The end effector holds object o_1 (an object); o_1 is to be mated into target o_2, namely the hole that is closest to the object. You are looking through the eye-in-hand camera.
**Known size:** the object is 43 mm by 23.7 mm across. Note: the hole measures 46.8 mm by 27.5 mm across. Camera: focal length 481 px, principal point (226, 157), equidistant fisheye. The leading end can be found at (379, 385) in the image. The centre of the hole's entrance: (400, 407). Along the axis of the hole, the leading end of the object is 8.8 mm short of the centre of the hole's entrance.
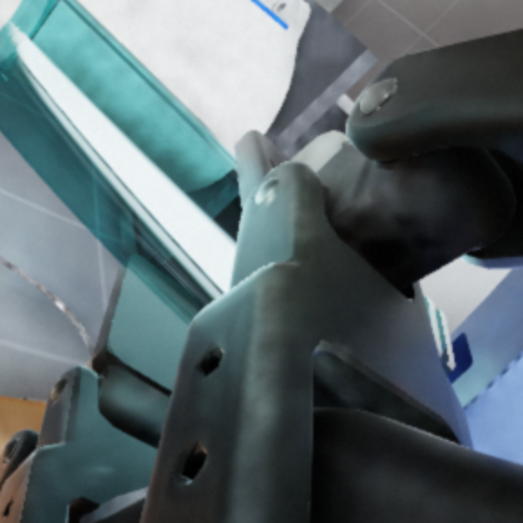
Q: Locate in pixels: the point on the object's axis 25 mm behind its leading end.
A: (311, 323)
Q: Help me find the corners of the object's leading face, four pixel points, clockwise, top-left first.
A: (321, 396), (444, 311), (455, 368), (308, 455)
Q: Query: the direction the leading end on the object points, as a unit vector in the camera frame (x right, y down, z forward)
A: [0.71, 0.70, -0.05]
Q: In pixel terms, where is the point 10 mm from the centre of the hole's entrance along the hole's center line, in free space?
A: (373, 382)
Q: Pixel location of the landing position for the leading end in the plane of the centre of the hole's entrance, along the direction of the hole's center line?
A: (403, 408)
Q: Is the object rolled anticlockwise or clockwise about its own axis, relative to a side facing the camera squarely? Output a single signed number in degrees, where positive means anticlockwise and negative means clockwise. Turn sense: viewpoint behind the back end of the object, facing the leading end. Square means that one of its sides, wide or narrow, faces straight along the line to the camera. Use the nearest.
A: -28
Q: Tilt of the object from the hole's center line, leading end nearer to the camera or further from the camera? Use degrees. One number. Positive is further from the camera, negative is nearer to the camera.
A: 17
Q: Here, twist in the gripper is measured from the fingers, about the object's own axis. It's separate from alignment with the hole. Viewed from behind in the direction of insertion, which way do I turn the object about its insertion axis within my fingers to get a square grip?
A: Anticlockwise
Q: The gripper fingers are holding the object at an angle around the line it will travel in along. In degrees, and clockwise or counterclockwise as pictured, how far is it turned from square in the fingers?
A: 9 degrees, clockwise
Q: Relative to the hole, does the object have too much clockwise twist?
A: Yes.
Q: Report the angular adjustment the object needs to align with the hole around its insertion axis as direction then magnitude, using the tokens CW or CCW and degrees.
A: CCW 9
